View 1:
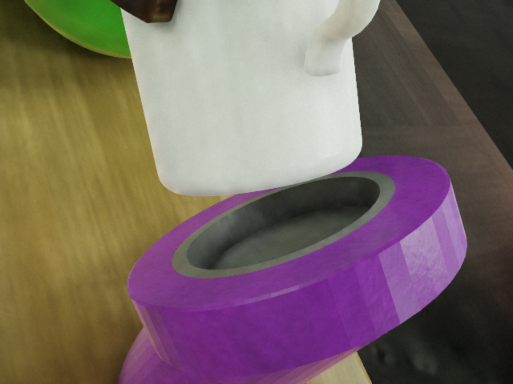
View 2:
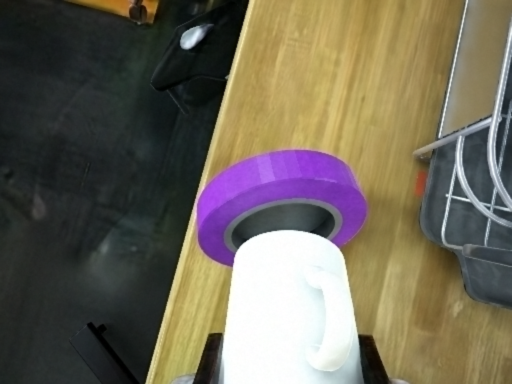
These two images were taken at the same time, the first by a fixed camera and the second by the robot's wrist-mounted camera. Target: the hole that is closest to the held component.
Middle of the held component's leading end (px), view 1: [263, 175]
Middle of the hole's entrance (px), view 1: [281, 218]
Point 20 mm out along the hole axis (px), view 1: [261, 163]
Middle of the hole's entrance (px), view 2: [283, 233]
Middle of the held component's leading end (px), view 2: [288, 255]
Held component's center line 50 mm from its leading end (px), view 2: [291, 338]
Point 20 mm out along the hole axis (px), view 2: [290, 260]
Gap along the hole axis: 16 mm
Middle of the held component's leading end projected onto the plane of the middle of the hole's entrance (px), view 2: [283, 233]
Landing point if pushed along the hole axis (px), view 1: [279, 218]
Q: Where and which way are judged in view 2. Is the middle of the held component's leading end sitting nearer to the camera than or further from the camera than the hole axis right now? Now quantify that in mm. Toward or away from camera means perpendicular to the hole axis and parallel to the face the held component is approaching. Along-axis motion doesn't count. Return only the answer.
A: Further, 1 mm
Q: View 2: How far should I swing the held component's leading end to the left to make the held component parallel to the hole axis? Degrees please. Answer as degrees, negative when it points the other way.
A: 10
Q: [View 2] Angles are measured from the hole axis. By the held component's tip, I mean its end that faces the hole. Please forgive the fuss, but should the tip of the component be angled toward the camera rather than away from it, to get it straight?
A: Yes
